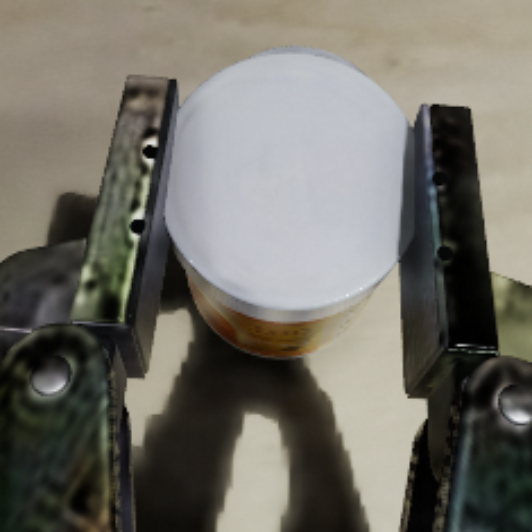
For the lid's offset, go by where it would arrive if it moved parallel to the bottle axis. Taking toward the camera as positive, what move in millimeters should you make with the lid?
-23.1 mm

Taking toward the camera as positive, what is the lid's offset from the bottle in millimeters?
23.1 mm

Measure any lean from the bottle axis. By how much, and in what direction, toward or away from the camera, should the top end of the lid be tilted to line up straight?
6° away from the camera

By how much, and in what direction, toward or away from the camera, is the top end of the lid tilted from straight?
6° toward the camera
